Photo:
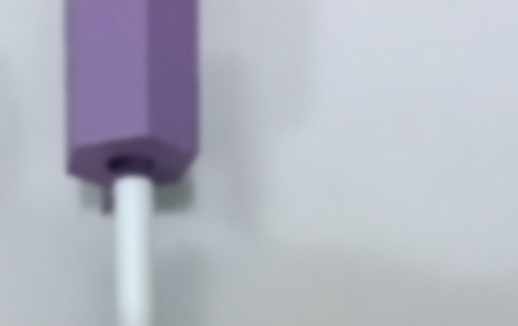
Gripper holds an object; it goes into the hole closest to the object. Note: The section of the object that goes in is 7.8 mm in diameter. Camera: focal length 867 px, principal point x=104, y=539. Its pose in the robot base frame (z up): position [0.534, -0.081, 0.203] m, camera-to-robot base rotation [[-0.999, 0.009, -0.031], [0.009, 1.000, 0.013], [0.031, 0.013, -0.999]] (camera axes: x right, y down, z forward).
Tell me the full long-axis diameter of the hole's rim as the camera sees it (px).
50 px
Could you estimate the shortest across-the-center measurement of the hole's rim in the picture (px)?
21 px
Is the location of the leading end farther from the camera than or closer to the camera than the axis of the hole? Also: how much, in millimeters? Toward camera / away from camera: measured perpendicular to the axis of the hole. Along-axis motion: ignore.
Closer, 1.6 mm
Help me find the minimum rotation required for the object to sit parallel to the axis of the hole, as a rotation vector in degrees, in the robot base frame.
[2, 0, 0]
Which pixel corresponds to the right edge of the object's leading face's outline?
x=152, y=183
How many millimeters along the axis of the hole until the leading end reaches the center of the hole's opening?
4.3 mm
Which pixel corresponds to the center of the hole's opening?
x=130, y=165
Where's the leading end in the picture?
x=133, y=183
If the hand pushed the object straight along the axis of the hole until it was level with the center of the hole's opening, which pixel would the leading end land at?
x=133, y=161
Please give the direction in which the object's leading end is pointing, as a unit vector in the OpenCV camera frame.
[-0.01, -1.00, -0.04]
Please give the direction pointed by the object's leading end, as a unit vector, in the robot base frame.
[0.00, -1.00, 0.03]
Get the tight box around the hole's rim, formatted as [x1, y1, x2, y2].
[105, 154, 155, 175]
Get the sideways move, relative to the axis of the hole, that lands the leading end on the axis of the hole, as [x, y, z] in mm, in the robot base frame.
[0.3, 0.0, -1.6]
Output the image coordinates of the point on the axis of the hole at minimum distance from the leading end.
x=131, y=187
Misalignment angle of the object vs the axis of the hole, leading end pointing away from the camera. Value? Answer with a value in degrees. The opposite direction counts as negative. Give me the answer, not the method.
-1.7
